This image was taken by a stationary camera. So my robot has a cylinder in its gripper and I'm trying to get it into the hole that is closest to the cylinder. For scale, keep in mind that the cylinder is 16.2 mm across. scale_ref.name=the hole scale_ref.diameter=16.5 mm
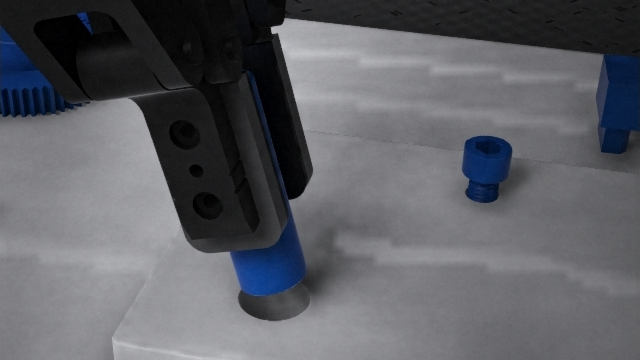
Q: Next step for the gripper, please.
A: Tilt the cylinder's back end 15 degrees to the right and 8 degrees nearer to the camera, pivoting on its leading end. Shift the cylinder 1 mm further from the camera. Then slide it straight in.
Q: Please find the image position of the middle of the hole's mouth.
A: [274, 297]
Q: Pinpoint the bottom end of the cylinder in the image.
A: [274, 277]
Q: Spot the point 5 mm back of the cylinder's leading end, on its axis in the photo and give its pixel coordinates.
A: [268, 259]
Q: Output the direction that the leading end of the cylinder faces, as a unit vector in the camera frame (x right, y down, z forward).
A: [0.23, 0.88, 0.41]
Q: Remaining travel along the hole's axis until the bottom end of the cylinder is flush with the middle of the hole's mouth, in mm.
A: 6 mm
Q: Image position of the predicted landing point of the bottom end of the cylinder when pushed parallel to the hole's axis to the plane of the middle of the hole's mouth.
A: [274, 298]
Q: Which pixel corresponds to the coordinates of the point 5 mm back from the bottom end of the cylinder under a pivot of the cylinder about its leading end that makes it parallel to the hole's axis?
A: [274, 260]
